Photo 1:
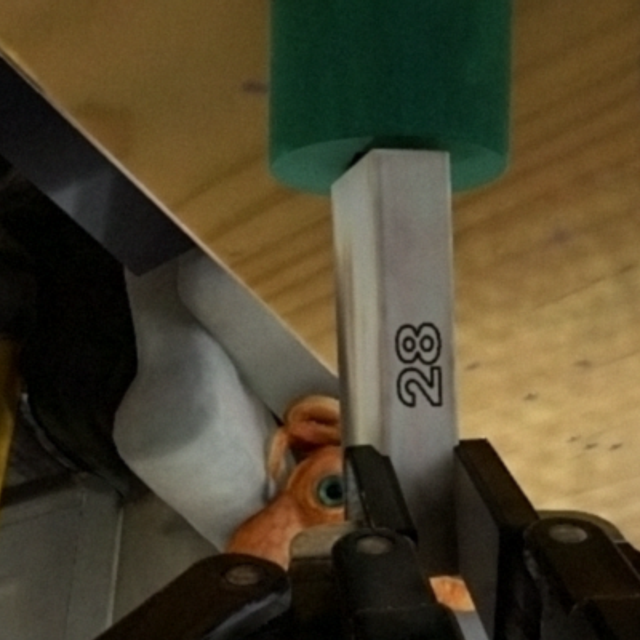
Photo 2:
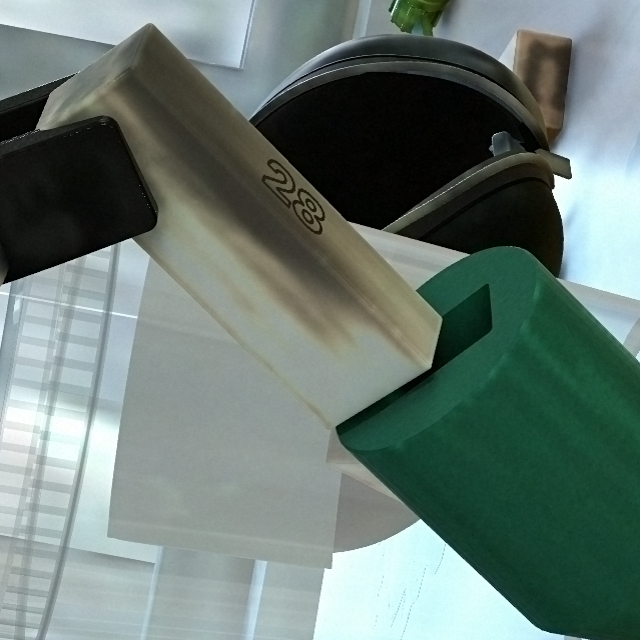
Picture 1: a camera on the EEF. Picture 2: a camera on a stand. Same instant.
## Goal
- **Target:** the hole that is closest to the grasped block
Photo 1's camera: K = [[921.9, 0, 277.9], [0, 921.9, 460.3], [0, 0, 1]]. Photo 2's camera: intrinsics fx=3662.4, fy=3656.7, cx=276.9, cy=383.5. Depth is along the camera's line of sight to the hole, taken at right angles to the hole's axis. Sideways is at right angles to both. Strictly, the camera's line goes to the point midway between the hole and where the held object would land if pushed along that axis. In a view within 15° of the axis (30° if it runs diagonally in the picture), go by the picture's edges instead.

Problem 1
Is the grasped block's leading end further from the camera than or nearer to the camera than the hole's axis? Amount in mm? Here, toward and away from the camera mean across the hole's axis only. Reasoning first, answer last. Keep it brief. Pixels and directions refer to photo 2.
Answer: Photo 2: leading end at (386, 375), hole at (434, 347)
Photo 1: leading end at (386, 167), hole at (386, 171)
Let g be the gap along the axis, d the offset away from photo 2's camera, and s the offset downward in photo 2
s ≈ 9.4 mm
In photo 2 it looks 2.5 mm out along the axis: 0.91 g + 0.43 d = 2.5
In photo 1 it looks 0.0 mm across the axis (right is positive): 0.98 d - 0.21 s = 0.0
Solving: g = 1.8 mm, d = 2.0 mm
Answer: further, 2.0 mm
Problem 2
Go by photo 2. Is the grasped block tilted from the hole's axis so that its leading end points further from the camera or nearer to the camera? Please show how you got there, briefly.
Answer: If it were straight, the grasped block would be seen about 65° from end-on
It's seen about 68° from end-on
Its back end leans 68 - 65 = 3° further from the camera, so its leading end points nearer to the camera
Answer: nearer
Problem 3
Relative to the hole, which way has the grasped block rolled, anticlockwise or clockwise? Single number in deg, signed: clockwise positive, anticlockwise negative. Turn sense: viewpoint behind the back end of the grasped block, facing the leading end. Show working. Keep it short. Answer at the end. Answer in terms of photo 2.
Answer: Across its leading end, its midline runs from (334, 407) to (439, 343)
Matched to the hole, that would run from (333, 415) to (440, 336)
So it's rolled about 11° clockwise
Answer: 11
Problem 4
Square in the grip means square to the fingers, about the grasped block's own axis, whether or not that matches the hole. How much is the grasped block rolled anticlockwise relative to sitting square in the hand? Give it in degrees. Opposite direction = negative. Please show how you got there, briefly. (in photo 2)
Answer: Across its leading end, its midline runs from (334, 407) to (439, 343)
Square in the fingers, that would run from (333, 416) to (439, 335)
So it's rolled about 12° clockwise
Answer: -12
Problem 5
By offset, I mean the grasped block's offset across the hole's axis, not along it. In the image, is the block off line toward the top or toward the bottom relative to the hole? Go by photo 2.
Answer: Toward the bottom
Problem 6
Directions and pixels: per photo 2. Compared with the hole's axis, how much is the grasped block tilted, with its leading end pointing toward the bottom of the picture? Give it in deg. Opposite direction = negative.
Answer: 1
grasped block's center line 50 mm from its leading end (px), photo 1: (396, 436)
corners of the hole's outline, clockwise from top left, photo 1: (356, 151), (441, 154), (413, 189), (339, 187)
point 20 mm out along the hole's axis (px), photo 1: (384, 274)
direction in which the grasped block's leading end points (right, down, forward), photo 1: [-0.04, -1.00, -0.04]
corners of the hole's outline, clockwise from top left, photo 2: (377, 363), (488, 281), (492, 329), (379, 412)
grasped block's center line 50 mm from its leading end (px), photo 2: (192, 181)
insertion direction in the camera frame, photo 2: [0.67, 0.63, 0.40]
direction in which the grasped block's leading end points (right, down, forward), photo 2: [0.67, 0.66, 0.36]
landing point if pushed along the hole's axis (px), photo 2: (393, 382)
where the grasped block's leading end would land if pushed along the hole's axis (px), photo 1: (386, 157)
